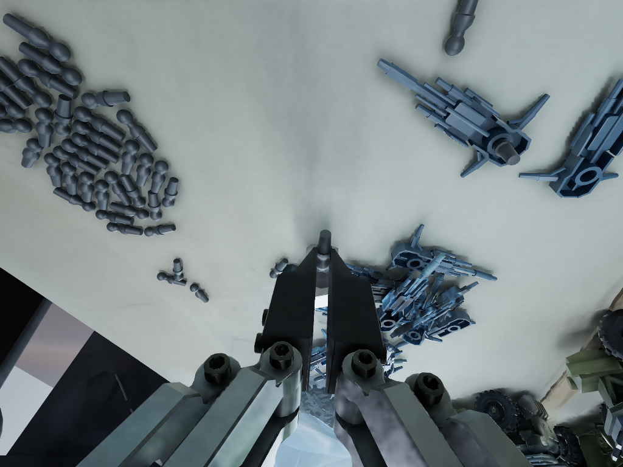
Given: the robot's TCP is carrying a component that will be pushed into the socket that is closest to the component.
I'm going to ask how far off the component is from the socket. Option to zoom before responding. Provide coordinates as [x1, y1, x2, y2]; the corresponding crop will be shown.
[260, 210, 360, 310]
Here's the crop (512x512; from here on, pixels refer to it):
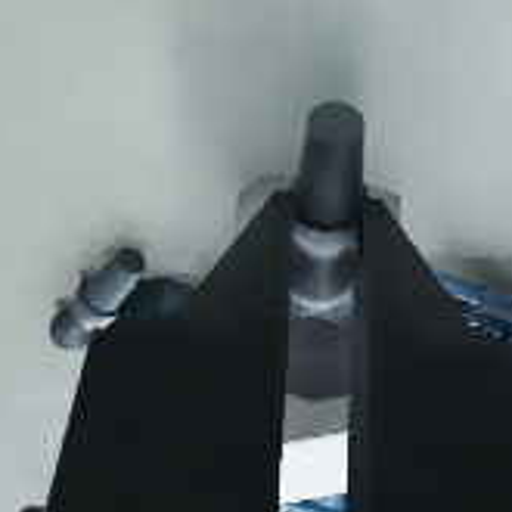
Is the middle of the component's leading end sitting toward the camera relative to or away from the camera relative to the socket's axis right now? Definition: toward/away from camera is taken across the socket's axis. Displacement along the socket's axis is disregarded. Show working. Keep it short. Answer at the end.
Leading end at [317, 291], socket at [316, 337]
Gap along the axis ≈ 12.4 mm
Pushed straight in, it lands at [312, 329]
Its miss has a component of 7.5 px away from the camera
Scale that way ≈ 9.7 px/mm
Offset = 7.5 / 9.7 = 0.8 mm
Final answer: away
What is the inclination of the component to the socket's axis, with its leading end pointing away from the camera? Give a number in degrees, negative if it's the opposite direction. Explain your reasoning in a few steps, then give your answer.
Leading end at [317, 291]
20 mm back along its center line: [333, 147]
If it were straight, that would be at [328, 214]
The difference has a component of 71.0 px away from the camera
At about 11.44 px/mm, that's 71.0 / 11.44 = 6.2 mm
Its tail end leans asin(6.2 / 20) = 18° that way, so its leading end points toward the camera
Final answer: -18
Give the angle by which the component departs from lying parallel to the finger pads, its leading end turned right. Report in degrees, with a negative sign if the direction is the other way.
0
